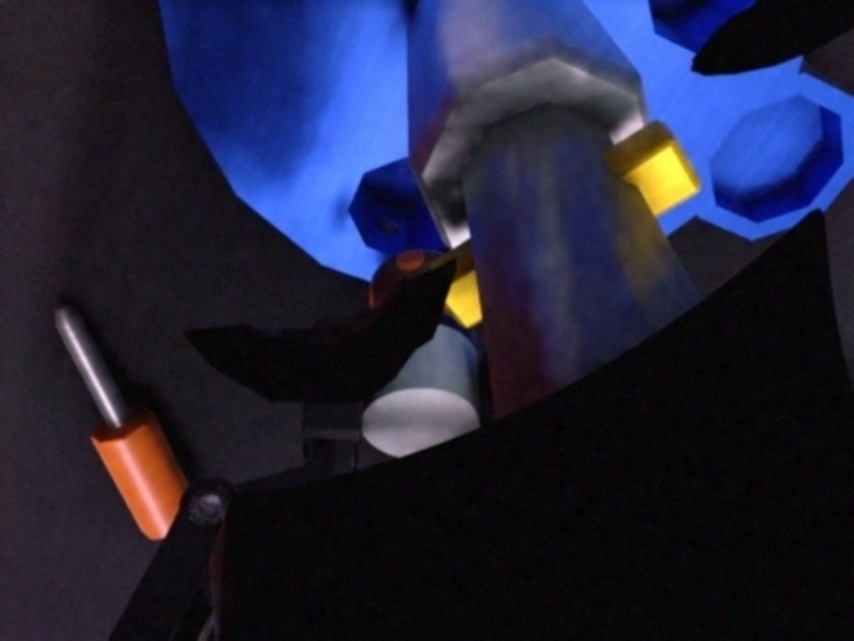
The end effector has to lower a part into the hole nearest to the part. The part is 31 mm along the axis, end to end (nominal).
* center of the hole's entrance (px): (406, 210)
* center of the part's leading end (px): (421, 283)
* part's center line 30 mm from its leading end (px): (420, 421)
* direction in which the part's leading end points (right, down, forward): [0.00, -0.72, 0.69]
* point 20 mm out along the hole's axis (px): (406, 272)
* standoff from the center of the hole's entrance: 5.5 mm
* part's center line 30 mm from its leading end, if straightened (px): (425, 396)
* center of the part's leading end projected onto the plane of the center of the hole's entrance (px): (420, 267)

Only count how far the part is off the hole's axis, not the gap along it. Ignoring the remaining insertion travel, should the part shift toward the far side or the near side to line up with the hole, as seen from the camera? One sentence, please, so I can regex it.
It should shift toward the near side.

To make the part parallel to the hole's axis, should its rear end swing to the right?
yes

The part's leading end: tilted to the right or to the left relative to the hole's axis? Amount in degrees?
right, 2 degrees

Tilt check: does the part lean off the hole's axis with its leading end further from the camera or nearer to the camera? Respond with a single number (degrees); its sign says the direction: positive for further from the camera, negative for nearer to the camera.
-10
